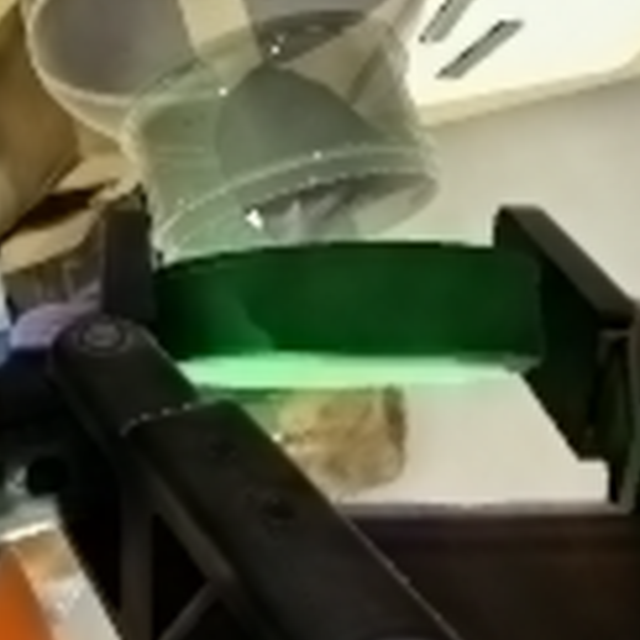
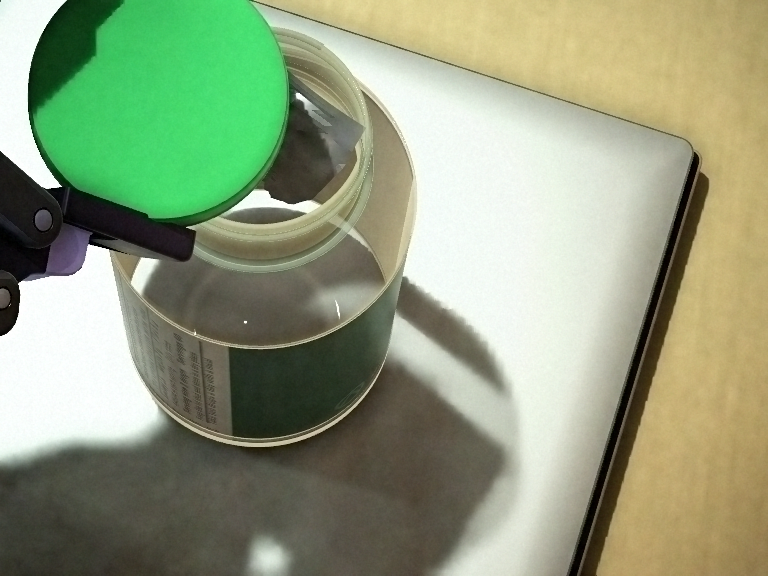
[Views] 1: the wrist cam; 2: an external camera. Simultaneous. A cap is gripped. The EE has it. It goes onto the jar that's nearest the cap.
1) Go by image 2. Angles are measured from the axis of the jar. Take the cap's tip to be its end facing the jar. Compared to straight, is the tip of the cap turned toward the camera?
No
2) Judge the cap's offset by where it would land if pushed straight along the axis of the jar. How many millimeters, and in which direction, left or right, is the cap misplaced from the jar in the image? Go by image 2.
22.8 mm, left
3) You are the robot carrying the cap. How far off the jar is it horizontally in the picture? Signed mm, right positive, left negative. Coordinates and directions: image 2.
-22.8 mm
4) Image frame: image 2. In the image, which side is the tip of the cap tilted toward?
Left
